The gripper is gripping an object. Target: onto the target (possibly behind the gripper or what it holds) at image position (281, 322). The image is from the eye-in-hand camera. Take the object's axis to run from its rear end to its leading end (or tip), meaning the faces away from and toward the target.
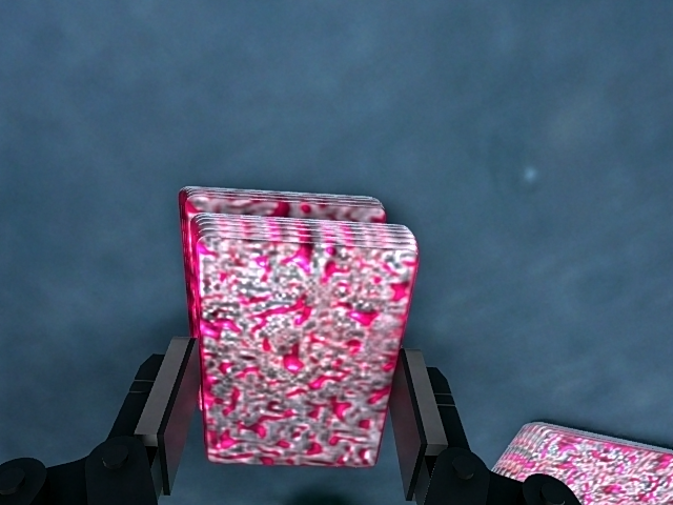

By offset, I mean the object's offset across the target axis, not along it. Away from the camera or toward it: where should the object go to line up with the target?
Away from it

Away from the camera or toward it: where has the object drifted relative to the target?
Toward it

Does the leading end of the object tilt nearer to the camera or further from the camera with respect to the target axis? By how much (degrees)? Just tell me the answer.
0 degrees

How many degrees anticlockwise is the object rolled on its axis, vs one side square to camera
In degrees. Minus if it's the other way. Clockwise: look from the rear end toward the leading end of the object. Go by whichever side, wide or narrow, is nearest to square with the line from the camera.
-1

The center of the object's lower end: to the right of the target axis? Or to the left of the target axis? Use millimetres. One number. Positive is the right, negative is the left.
5.3

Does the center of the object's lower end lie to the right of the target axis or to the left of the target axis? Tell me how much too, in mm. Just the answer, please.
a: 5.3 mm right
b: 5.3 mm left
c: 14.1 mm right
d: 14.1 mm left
a

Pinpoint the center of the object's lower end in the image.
(296, 348)

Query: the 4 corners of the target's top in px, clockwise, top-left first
(182, 192), (388, 205), (355, 418), (197, 413)

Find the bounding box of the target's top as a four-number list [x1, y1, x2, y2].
[182, 192, 388, 418]

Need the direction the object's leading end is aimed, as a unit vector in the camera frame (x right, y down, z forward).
[-0.04, -0.48, 0.87]

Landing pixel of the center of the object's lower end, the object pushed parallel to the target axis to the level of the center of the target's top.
(297, 320)

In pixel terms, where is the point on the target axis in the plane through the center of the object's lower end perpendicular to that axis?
(279, 350)
